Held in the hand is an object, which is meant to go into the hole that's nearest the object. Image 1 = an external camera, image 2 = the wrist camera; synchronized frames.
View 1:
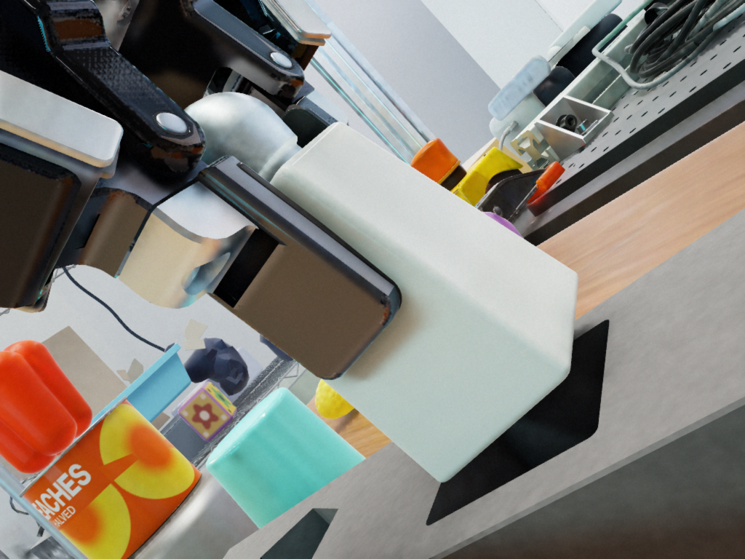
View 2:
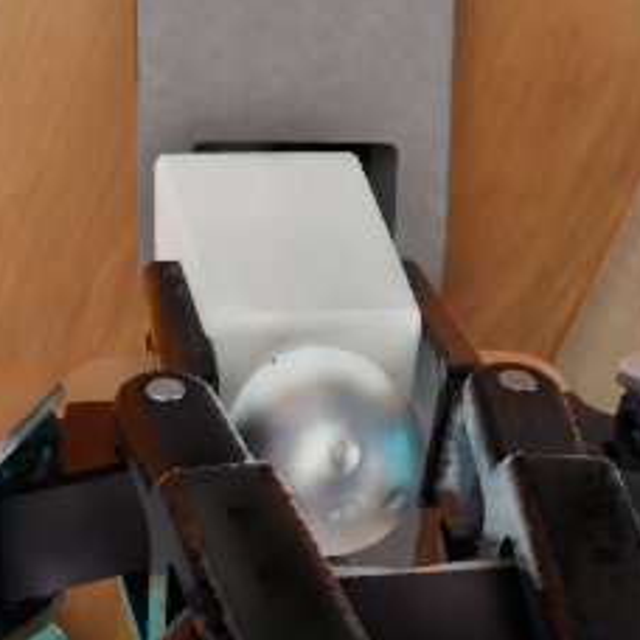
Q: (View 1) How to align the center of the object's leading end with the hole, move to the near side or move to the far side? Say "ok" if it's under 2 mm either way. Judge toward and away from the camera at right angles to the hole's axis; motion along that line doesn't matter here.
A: near side

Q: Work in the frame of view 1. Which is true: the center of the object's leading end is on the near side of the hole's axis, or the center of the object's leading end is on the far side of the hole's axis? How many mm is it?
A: 6 mm to the far side

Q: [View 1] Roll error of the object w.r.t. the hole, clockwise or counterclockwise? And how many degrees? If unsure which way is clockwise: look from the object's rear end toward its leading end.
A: 0°

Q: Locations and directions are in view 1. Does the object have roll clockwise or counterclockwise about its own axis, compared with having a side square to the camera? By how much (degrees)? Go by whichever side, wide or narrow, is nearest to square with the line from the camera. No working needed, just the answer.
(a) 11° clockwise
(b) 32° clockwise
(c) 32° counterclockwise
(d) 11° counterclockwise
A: b

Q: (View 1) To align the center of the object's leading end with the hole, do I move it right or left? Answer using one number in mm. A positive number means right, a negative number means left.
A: -4

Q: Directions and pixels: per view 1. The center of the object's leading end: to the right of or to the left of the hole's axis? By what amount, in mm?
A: 4 mm right

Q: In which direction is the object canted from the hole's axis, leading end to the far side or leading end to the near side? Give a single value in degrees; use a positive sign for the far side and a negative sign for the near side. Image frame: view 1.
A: -1

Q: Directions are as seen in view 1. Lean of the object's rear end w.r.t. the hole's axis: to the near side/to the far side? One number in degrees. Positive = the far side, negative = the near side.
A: 1

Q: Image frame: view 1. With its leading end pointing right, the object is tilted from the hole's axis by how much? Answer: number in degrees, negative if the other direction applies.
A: 10

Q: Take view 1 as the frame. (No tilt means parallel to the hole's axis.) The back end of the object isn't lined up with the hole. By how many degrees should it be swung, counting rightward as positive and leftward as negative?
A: +10°

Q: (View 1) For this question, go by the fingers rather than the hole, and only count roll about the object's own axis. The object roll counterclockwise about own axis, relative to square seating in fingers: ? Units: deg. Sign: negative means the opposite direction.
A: 1
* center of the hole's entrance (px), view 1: [521, 417]
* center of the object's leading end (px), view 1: [514, 377]
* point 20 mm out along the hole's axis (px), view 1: [446, 339]
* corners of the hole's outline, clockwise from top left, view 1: [469, 407], [609, 316], [597, 433], [423, 528]
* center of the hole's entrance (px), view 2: [294, 243]
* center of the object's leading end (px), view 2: [254, 245]
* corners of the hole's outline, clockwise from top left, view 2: [191, 141], [398, 143], [388, 339], [192, 340]
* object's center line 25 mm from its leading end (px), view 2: [275, 307]
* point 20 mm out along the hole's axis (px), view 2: [307, 272]
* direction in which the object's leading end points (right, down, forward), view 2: [0.01, -0.48, 0.88]
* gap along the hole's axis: 4 mm
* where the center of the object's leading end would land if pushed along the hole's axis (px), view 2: [252, 239]
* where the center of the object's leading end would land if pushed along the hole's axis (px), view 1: [529, 393]

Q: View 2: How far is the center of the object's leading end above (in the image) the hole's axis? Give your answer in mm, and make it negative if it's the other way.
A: 0
